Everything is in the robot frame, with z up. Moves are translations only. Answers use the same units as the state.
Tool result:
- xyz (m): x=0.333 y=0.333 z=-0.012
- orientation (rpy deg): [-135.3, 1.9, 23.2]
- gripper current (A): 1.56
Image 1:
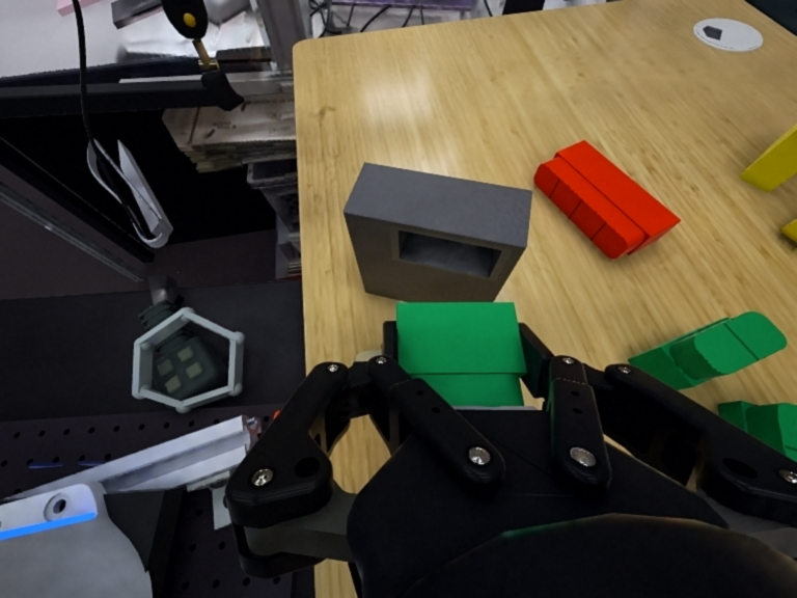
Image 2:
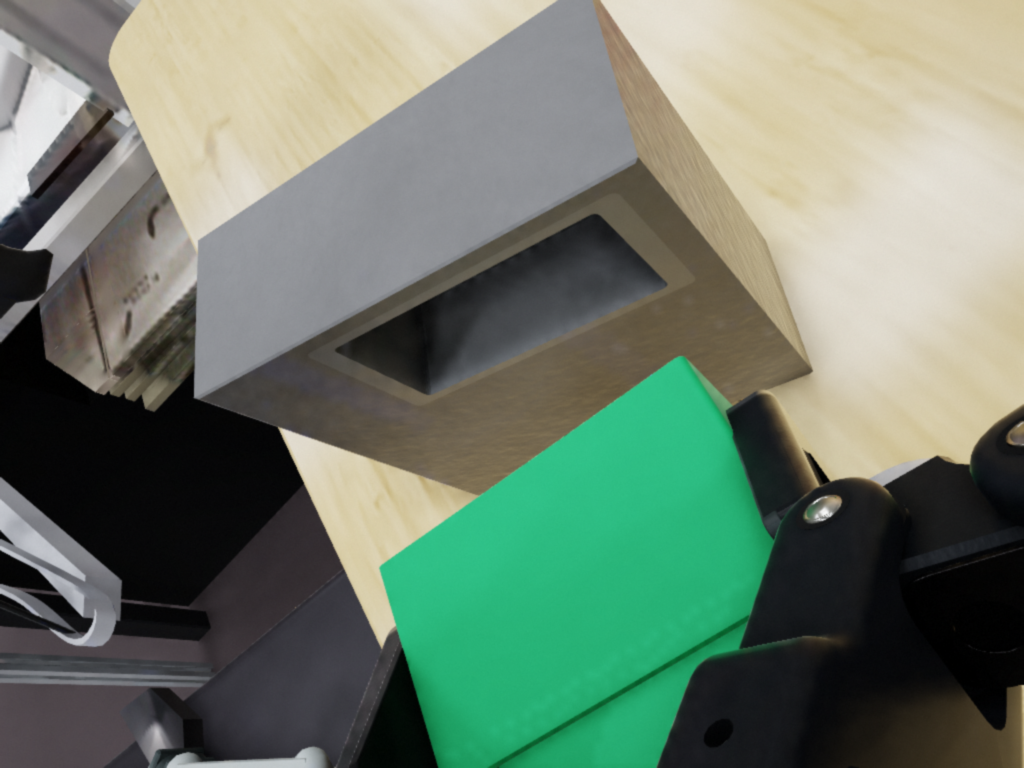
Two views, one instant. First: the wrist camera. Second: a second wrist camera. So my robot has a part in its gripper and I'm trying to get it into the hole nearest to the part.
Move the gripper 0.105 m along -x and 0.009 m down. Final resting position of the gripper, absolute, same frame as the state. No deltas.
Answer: x=0.228 y=0.333 z=-0.021
